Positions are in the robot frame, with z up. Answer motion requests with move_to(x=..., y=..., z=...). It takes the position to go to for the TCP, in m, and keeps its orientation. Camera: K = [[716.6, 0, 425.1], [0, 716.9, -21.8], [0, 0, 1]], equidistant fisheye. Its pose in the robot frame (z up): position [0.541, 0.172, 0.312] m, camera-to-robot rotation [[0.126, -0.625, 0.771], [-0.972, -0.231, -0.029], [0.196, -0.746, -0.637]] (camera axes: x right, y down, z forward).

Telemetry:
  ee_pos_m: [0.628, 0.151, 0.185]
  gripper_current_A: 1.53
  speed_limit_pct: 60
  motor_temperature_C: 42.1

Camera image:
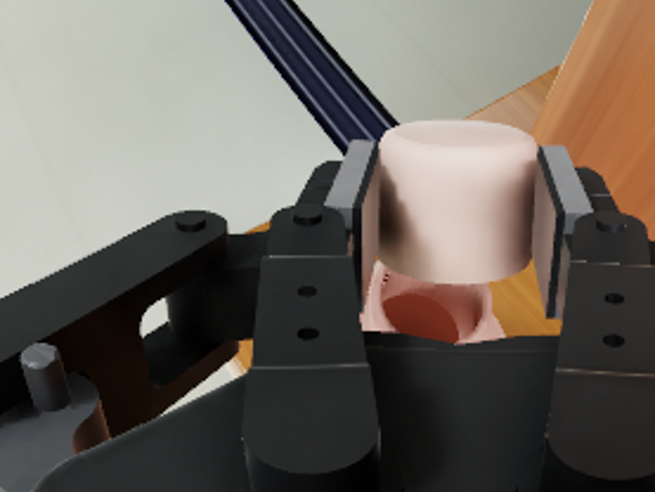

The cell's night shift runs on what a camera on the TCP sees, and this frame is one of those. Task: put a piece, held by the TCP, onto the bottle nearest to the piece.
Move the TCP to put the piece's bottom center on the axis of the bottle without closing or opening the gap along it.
move_to(x=0.626, y=0.151, z=0.185)
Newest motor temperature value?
42.1 C
